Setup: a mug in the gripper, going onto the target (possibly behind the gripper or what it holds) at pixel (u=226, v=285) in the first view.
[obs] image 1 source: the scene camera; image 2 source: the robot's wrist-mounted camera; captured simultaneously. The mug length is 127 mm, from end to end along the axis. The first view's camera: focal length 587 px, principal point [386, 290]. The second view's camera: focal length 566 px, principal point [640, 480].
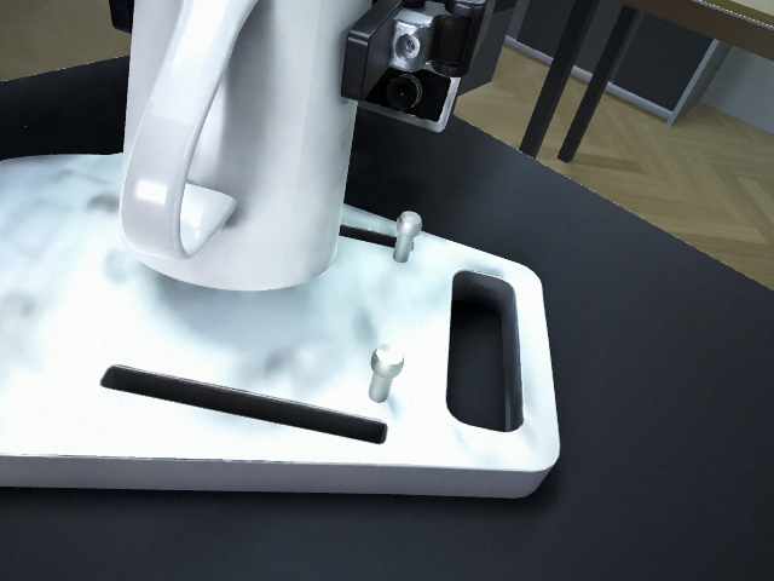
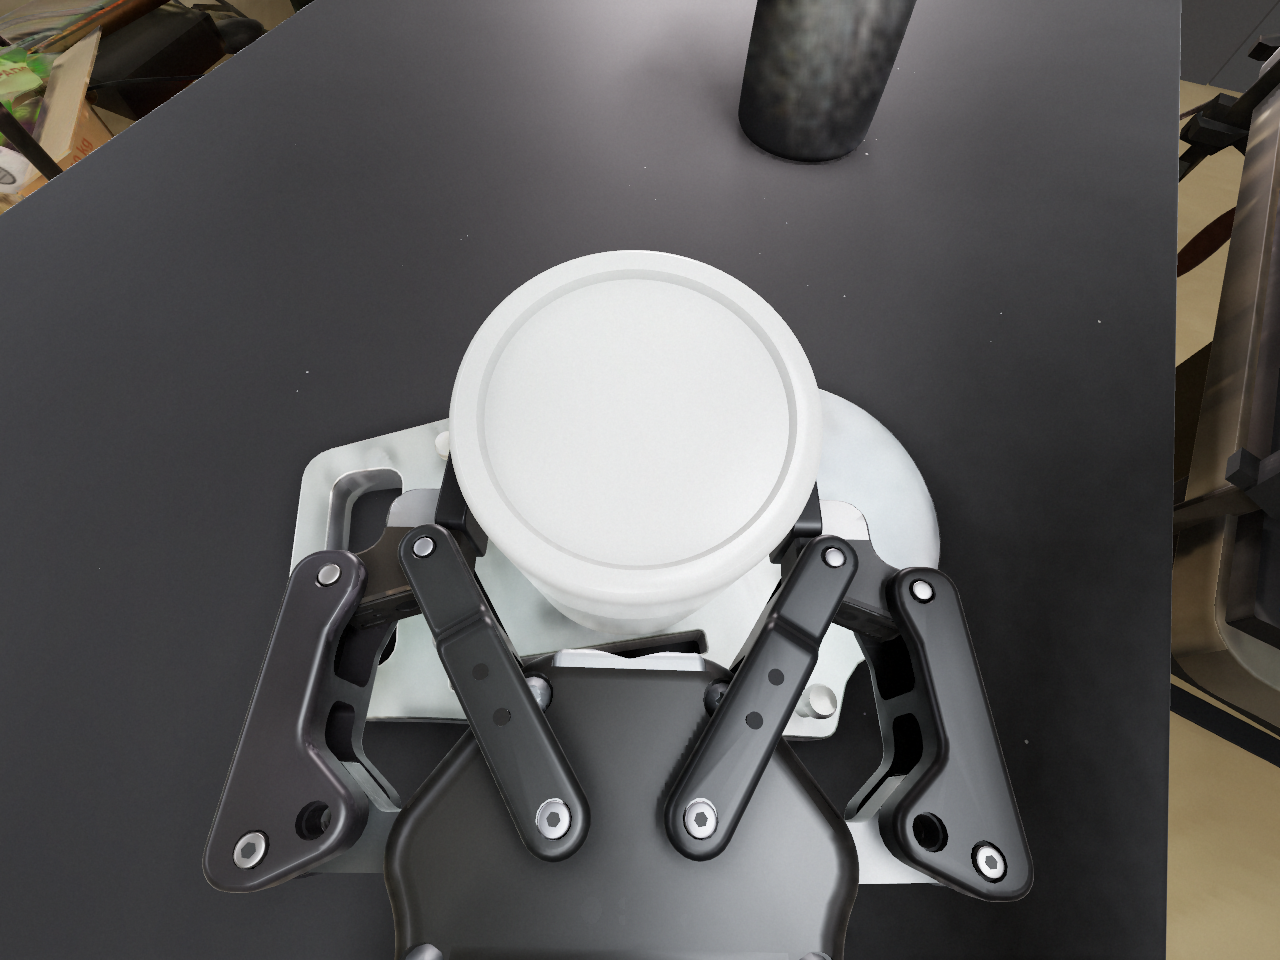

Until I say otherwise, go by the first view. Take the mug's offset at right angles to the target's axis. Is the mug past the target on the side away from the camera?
Yes
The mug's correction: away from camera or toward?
Toward the camera.
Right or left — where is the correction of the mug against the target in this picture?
Left
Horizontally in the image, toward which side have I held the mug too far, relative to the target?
The right.
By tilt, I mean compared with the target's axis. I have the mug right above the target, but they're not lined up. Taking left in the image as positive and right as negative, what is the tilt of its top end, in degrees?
-5°
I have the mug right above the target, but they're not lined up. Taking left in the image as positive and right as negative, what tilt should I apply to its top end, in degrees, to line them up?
5°
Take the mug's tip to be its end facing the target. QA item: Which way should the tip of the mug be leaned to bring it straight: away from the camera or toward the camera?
The tip should be leaned 12° away from the camera.
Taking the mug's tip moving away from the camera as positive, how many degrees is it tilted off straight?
-12°
